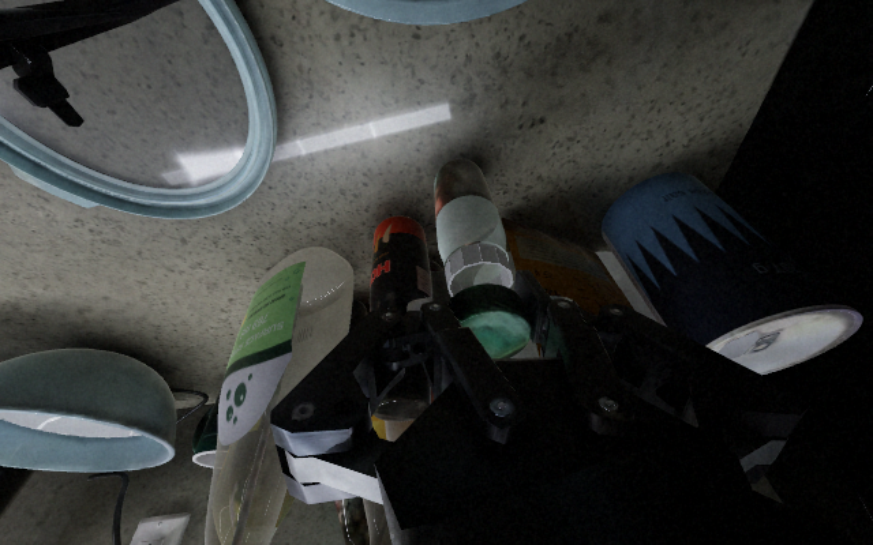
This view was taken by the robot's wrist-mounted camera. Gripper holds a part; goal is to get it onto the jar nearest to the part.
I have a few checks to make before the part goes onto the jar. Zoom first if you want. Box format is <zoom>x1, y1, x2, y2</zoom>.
<zoom>410, 240, 550, 380</zoom>
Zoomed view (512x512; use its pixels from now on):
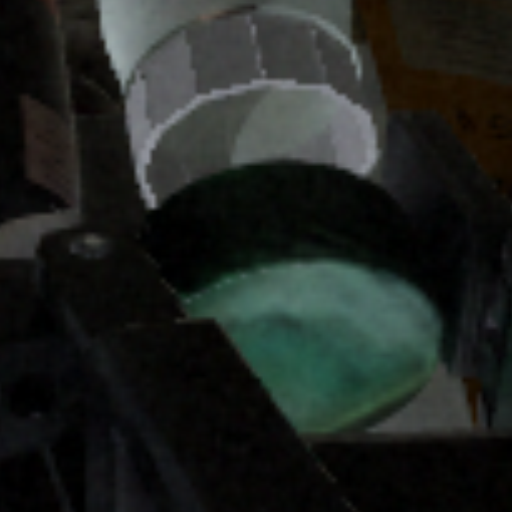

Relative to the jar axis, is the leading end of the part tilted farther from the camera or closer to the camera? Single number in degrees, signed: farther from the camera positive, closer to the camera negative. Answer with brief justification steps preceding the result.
Leading end at (266, 267)
10 mm back along its center line: (278, 322)
If it were straight, that would be at (279, 327)
The difference has a component of 4.5 px closer to the camera
At about 4.0 px/mm, that's 4.5 / 4.0 = 1.1 mm
Its rear end leans asin(1.1 / 10) = 6° that way, so its leading end points farther from the camera
Final answer: 6

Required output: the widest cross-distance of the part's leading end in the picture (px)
297 px

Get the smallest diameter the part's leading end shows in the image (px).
198 px

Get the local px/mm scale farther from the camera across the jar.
4.3

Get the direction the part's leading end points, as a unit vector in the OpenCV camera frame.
[-0.05, -0.65, 0.76]

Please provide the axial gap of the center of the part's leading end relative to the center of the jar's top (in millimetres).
17.3 mm

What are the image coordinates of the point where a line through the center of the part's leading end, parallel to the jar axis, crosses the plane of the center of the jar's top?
(246, 173)

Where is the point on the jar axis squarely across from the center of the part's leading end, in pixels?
(277, 258)
